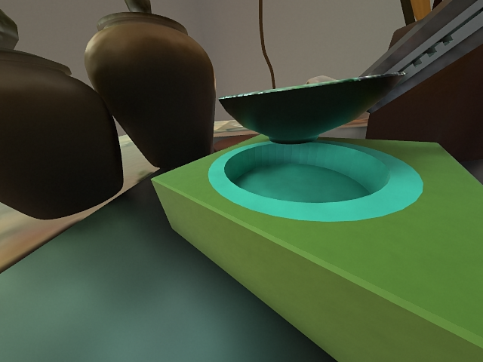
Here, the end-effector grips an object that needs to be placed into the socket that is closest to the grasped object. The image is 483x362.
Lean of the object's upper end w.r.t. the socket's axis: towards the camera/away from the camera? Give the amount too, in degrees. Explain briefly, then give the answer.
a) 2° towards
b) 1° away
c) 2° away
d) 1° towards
If it were straight, the object would be seen about 77° from end-on
It's seen about 75° from end-on
Its upper end leans 77 - 75 = 2° towards the camera, so its lower end points away from the camera
Answer: a
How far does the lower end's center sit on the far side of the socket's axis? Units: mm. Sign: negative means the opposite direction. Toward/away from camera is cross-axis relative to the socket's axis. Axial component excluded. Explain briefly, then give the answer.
Lower end at [292, 137], socket at [294, 160]
Gap along the axis ≈ 5.9 mm
Pushed straight in, it lands at [291, 146]
Its miss has a component of 13.2 px away from the camera
Scale that way ≈ 0.54 px/mm
Offset = 13.2 / 0.54 = 24.4 mm
Answer: 24.4
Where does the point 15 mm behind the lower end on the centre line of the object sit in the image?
[293, 111]
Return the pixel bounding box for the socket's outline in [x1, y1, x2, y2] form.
[224, 142, 390, 202]
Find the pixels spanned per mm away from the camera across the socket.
0.7
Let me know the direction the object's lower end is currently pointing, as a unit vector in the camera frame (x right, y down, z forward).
[0.12, 0.86, 0.50]
